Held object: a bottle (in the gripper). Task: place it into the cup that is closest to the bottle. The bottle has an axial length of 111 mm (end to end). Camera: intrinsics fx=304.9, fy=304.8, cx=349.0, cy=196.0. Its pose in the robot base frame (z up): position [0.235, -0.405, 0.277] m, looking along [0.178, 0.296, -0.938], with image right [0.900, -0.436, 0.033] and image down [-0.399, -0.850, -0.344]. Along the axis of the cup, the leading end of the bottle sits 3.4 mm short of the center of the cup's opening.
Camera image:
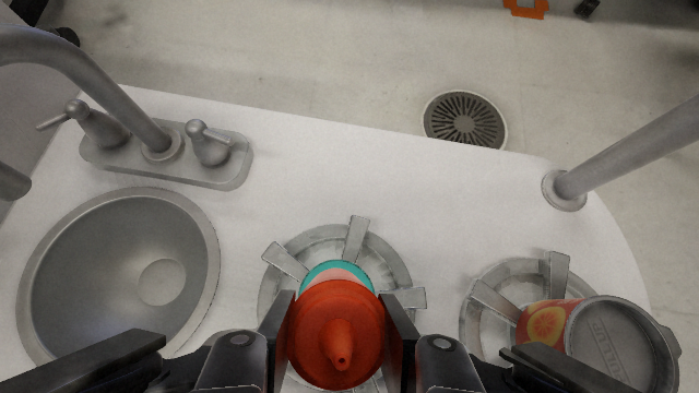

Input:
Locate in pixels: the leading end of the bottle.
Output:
x=335, y=297
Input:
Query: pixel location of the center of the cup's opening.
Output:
x=336, y=298
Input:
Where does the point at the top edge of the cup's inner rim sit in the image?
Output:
x=337, y=260
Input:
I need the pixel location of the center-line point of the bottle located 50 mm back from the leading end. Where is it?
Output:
x=336, y=313
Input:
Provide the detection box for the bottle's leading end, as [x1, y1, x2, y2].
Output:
[306, 267, 364, 327]
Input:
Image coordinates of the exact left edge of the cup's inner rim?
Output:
x=299, y=298
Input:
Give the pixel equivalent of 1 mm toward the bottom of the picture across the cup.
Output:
1.7
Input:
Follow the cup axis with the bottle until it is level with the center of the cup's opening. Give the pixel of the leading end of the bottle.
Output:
x=335, y=297
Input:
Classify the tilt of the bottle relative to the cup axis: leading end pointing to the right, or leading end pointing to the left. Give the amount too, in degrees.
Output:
Left, 1°
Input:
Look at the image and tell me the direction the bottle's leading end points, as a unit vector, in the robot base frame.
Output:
[0.06, 0.16, -0.99]
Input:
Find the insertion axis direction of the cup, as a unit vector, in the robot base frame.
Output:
[0.00, 0.00, -1.00]
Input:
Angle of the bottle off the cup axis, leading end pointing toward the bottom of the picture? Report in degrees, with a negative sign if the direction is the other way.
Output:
-10
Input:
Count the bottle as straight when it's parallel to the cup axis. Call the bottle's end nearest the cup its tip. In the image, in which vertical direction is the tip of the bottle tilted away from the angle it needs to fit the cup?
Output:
Up
